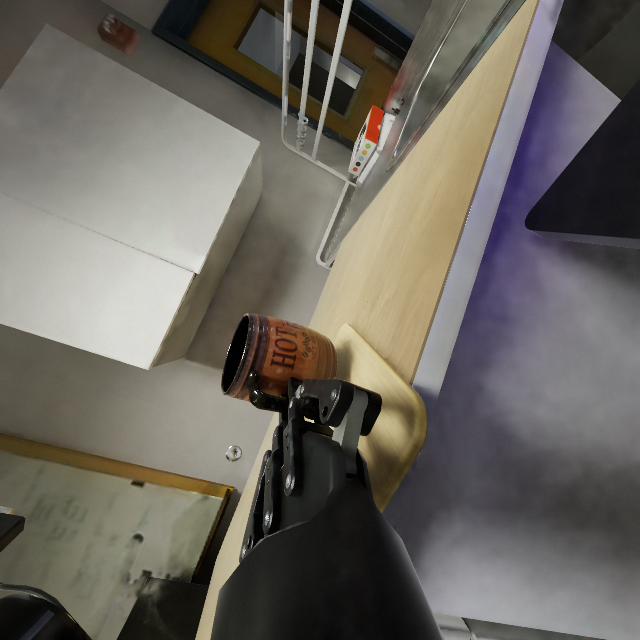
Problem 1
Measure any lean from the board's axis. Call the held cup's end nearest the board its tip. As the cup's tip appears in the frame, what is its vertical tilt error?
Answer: Tip tilted up
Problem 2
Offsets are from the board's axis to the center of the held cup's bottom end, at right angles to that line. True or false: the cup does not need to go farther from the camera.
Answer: True
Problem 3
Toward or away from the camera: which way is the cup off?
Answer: Away from the camera
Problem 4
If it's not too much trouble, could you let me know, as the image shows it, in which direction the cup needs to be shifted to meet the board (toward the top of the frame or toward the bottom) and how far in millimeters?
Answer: Toward the bottom of the frame, 25 mm
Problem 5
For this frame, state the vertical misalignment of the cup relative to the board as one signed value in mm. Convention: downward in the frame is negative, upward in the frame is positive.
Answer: +25 mm
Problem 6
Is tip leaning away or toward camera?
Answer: away
